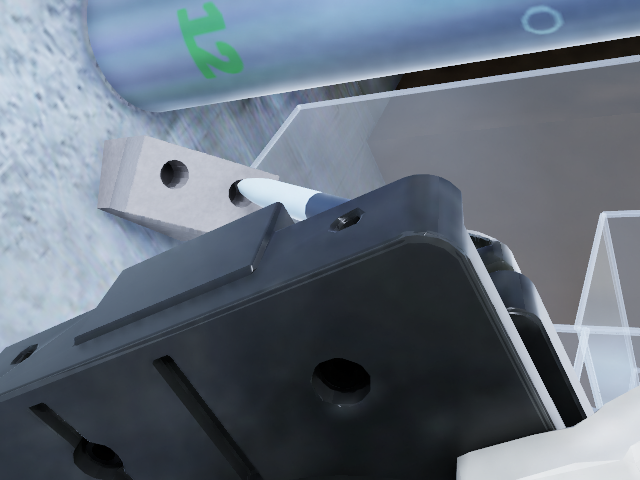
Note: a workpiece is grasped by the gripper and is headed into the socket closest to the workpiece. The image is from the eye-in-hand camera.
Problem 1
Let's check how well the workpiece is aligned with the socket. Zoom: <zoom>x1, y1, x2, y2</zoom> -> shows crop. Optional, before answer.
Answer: <zoom>190, 130, 290, 230</zoom>
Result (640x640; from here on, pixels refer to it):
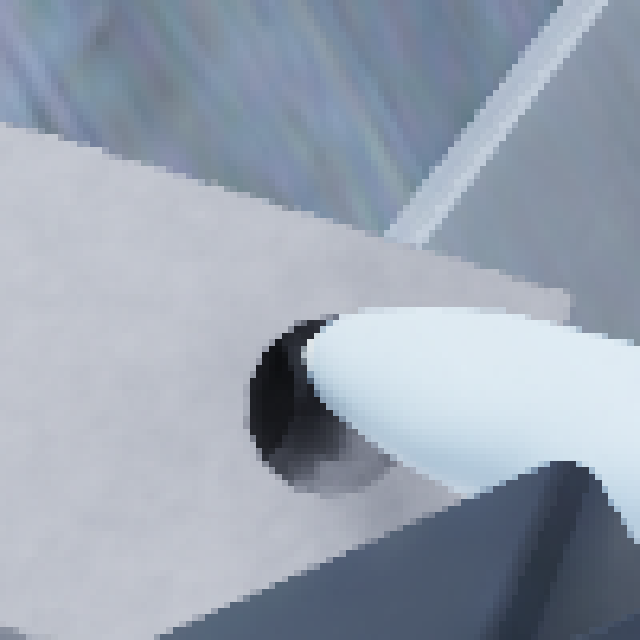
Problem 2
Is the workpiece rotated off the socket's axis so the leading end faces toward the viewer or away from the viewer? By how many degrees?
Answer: away, 1°
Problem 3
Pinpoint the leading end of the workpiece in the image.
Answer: [323, 354]
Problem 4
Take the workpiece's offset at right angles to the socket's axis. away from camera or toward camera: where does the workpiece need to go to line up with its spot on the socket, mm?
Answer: away from camera, 3.7 mm
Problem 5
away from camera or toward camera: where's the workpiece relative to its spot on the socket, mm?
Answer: toward camera, 3.7 mm
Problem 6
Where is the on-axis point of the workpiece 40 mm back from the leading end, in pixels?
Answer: [572, 427]
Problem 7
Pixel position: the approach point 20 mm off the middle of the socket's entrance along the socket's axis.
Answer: [452, 421]
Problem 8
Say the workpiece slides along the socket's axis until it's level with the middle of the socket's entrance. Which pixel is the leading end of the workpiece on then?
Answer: [281, 350]
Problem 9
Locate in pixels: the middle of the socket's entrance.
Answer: [331, 406]
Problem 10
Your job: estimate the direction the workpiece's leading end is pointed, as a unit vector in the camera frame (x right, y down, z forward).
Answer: [-0.43, -0.17, 0.89]
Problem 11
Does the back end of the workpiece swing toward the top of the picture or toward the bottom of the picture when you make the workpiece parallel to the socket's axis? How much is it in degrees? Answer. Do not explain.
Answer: up, 4°
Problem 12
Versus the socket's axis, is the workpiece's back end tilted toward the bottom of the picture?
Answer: yes
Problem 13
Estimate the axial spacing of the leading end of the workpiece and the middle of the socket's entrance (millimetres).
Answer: 7.4 mm
